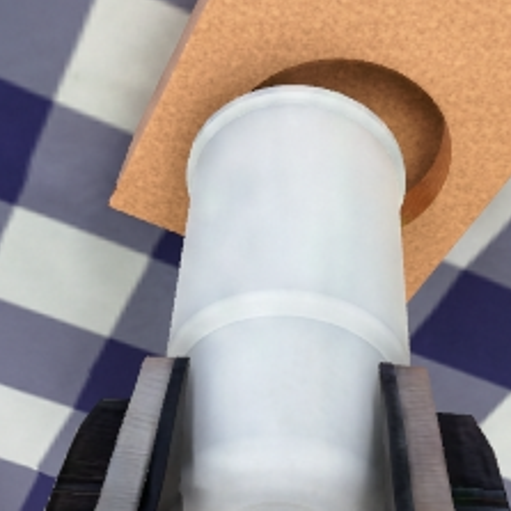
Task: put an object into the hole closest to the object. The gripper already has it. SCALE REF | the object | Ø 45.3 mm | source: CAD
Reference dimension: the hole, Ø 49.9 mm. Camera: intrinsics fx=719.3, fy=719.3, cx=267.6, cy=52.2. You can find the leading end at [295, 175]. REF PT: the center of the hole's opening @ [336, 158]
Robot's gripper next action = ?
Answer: Move the object 8.8 mm right. Then guide it straight in.
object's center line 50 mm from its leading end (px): [286, 384]
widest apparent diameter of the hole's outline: 228 px
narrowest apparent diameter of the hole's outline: 185 px
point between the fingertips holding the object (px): [286, 404]
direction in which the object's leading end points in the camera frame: [0.06, -0.48, 0.88]
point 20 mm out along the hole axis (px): [339, 219]
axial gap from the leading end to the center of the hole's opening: 7.3 mm
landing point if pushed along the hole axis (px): [296, 155]
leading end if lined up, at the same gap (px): [337, 178]
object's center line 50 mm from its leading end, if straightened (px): [290, 382]
